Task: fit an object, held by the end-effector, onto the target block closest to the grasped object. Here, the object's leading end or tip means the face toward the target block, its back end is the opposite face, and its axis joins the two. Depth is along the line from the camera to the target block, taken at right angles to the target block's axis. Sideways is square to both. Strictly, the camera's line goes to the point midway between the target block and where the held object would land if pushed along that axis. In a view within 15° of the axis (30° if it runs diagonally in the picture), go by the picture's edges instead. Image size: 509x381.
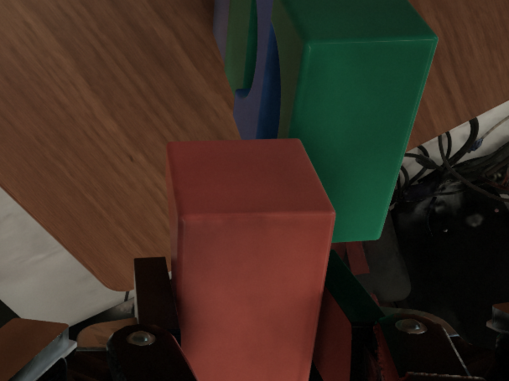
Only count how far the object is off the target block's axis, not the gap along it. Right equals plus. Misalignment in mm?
-34.2 mm
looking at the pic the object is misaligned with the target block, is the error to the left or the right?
to the left
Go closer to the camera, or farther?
Closer.
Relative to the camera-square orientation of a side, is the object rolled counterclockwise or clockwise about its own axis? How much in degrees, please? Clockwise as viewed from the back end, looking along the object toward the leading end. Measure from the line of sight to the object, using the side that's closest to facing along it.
clockwise, 14°
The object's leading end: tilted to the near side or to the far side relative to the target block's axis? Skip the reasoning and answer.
far side
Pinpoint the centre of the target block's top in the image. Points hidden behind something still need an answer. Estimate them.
[347, 154]
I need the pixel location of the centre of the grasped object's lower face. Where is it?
[225, 248]
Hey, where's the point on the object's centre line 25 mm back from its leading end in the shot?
[242, 321]
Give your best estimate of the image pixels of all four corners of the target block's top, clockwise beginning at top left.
[305, 42], [442, 35], [381, 242], [271, 249]
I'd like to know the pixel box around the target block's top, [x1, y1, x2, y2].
[271, 35, 442, 249]
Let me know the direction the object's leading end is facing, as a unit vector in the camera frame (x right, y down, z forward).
[-0.04, -0.52, 0.85]
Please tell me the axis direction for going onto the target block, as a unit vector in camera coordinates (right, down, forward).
[-0.09, -0.63, 0.77]
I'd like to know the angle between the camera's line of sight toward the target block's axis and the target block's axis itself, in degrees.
43°
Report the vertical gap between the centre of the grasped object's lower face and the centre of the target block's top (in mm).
8.8 mm
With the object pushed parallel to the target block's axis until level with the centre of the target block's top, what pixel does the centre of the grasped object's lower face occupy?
[218, 223]
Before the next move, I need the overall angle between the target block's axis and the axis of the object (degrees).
8°
